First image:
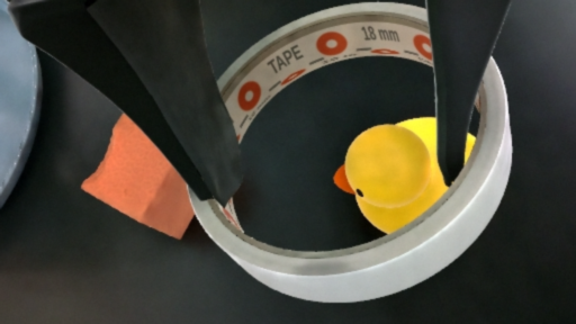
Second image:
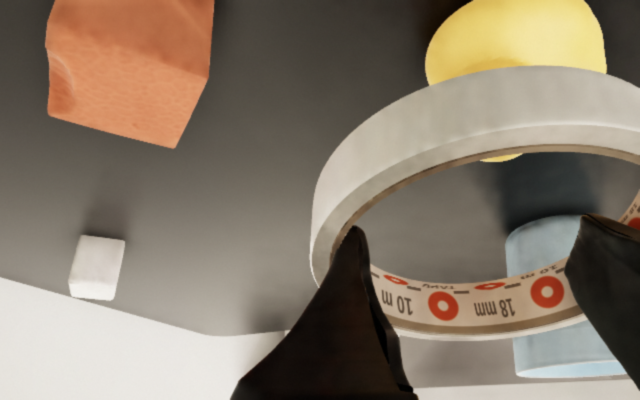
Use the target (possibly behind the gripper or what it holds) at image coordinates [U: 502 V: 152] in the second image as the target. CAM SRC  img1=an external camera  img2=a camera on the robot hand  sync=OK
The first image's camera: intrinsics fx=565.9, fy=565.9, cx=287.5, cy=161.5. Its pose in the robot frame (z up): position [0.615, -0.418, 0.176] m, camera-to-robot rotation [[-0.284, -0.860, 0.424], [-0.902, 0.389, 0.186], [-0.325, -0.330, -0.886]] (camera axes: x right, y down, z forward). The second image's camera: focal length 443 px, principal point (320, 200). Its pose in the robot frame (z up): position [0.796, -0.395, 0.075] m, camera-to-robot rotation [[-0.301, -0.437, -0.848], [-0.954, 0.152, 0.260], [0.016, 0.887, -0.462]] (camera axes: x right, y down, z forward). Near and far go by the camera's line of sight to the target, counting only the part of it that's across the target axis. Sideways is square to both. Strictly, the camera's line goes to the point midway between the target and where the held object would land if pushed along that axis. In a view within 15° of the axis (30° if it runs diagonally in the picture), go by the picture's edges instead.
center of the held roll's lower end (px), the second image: (478, 209)
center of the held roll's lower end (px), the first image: (348, 156)

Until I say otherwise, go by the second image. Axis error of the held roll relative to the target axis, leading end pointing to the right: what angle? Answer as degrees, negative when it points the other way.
-3.0

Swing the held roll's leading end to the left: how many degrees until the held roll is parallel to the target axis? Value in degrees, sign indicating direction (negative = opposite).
-3.0
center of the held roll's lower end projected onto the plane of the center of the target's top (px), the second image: (469, 163)
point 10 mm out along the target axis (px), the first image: (375, 141)
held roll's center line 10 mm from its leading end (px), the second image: (487, 240)

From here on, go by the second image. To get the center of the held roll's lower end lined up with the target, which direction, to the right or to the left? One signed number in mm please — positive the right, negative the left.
9

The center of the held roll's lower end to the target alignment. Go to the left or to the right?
right
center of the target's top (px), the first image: (380, 152)
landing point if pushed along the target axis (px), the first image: (359, 171)
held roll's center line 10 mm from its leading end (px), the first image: (338, 136)

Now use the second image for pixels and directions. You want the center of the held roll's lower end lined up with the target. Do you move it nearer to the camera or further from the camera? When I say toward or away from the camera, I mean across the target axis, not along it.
nearer

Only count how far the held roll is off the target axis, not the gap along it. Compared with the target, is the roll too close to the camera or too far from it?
Too far

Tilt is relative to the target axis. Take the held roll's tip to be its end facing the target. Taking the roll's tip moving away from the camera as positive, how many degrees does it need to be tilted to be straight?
-13.1°

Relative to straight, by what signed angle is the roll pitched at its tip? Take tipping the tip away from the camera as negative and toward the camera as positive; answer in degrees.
-13.1°

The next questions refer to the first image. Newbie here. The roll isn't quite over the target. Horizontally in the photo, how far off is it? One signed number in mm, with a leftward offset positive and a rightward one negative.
+9 mm

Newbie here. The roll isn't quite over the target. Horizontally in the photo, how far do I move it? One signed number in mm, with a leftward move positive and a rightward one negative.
-9 mm
